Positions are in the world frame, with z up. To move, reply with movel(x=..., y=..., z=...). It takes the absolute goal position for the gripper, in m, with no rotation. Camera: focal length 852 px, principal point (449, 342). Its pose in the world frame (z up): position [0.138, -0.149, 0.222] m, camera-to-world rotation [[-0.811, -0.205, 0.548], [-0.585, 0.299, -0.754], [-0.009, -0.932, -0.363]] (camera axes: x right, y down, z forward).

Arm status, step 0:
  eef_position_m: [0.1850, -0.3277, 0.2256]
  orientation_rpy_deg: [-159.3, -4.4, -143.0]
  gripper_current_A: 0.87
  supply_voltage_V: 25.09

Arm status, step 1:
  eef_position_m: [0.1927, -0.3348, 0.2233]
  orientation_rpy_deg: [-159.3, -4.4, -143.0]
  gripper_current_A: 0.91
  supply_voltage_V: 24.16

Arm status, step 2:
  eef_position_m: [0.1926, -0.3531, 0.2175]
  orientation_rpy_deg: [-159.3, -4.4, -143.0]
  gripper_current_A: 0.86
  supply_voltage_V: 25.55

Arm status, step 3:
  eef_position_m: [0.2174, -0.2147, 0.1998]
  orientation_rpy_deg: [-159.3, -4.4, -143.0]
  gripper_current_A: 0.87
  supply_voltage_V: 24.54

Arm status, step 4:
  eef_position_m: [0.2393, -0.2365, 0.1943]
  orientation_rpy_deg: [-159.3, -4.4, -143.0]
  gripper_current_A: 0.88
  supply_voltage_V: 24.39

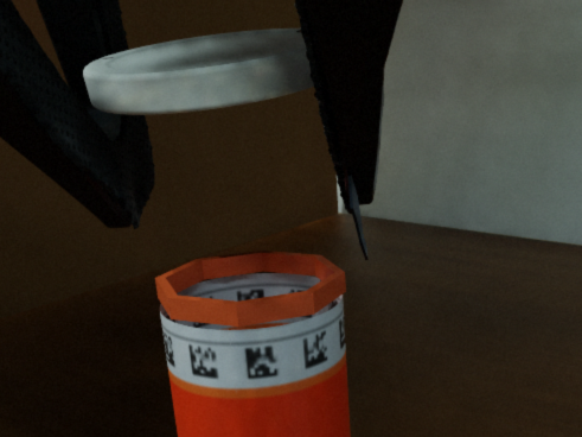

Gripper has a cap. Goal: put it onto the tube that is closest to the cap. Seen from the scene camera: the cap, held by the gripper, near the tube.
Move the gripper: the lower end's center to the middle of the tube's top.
movel(x=0.2391, y=-0.2387, z=0.1663)
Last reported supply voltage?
24.39 V
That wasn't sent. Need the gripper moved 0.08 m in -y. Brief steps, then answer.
Now at [0.2393, -0.2365, 0.1943]
Move by [0.0000, -0.0800, 0.0000]
x: 0.2393 + 0.0000 = 0.2393
y: -0.2365 - 0.0800 = -0.3165
z: 0.1943 + 0.0000 = 0.1943
Final answer: movel(x=0.2393, y=-0.3165, z=0.1943)
